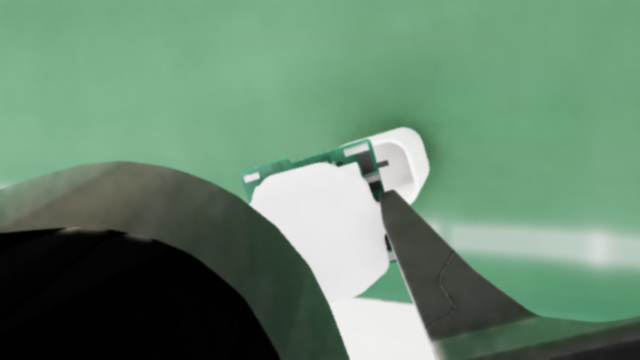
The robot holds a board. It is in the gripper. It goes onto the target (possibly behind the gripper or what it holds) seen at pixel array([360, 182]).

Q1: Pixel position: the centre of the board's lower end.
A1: x=323, y=220
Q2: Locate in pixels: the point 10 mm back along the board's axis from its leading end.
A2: x=321, y=235
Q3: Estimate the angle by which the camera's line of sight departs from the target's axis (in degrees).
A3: 17°
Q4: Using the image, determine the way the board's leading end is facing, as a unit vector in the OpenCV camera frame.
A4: [0.07, -0.31, 0.95]
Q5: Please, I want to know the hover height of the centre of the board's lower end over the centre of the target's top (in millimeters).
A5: 61 mm
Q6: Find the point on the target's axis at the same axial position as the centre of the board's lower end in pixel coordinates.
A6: x=312, y=226
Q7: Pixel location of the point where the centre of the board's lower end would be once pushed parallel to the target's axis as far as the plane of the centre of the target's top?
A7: x=369, y=177
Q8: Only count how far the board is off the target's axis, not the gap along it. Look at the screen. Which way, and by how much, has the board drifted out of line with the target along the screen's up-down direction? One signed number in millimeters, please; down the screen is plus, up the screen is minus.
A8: -2 mm
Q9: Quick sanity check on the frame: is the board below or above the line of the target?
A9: Above
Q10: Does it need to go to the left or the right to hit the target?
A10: left
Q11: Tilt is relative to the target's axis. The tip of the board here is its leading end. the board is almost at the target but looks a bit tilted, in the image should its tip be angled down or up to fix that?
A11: its tip should be angled down.
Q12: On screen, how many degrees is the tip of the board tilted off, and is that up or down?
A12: 7°, up
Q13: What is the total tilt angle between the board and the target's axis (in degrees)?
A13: 14°
